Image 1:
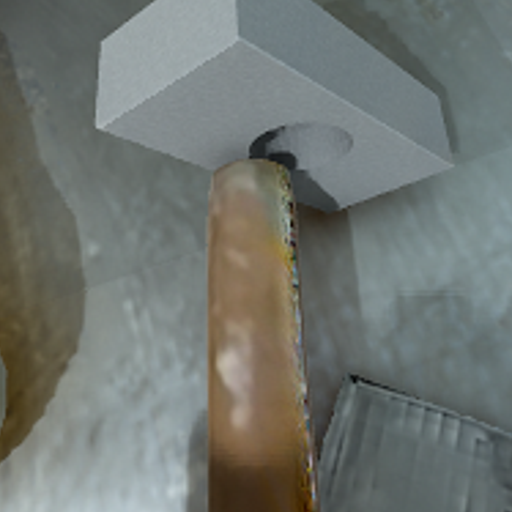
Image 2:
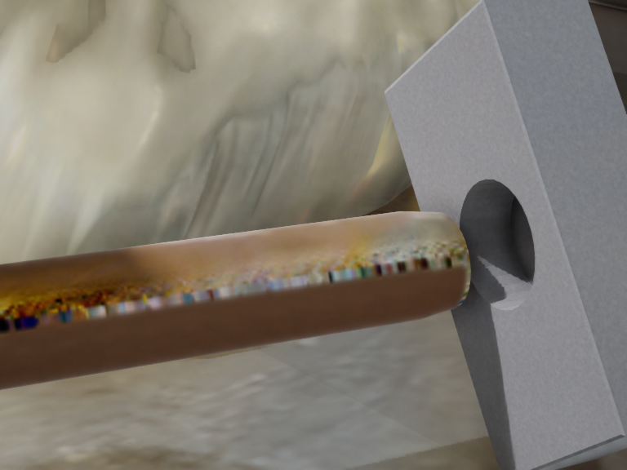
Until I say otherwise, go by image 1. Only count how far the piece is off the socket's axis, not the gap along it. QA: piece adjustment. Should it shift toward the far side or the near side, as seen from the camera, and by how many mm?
Near side, 10.3 mm

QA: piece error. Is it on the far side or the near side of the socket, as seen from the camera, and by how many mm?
Far side, 10.3 mm

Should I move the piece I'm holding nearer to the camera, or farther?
I should move it nearer.

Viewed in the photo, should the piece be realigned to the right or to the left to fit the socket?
Right
